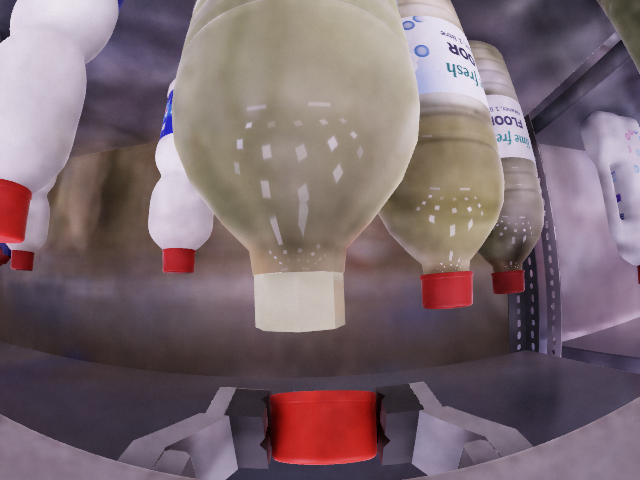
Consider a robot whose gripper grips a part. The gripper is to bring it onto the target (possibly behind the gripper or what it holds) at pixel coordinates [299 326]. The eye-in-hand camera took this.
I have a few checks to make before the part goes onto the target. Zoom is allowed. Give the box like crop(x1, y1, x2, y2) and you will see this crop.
crop(170, 250, 400, 480)
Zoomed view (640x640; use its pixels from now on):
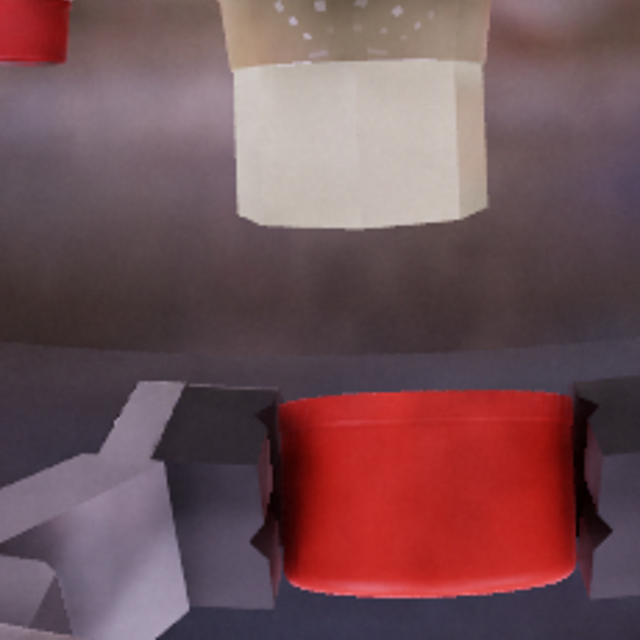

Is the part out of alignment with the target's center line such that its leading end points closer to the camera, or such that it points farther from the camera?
Farther

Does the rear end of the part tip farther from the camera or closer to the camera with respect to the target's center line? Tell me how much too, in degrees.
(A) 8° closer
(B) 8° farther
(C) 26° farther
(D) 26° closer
D

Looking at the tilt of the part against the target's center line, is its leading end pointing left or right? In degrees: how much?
Right, 1°

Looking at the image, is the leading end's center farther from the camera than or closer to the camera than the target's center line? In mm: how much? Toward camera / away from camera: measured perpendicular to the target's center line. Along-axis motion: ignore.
Hard to tell from this view: somewhere between 9.0 mm closer and 2.0 mm farther. I'd look again from closer, or from another side.

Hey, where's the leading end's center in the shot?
(425,409)

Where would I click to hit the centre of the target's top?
(361,213)

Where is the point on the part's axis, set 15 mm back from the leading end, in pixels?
(429,548)

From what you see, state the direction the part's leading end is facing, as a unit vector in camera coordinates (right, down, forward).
[-0.03, -0.82, 0.57]

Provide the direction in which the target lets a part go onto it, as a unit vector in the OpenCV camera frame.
[-0.04, -0.99, 0.16]

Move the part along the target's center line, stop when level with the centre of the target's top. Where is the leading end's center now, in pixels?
(417,211)
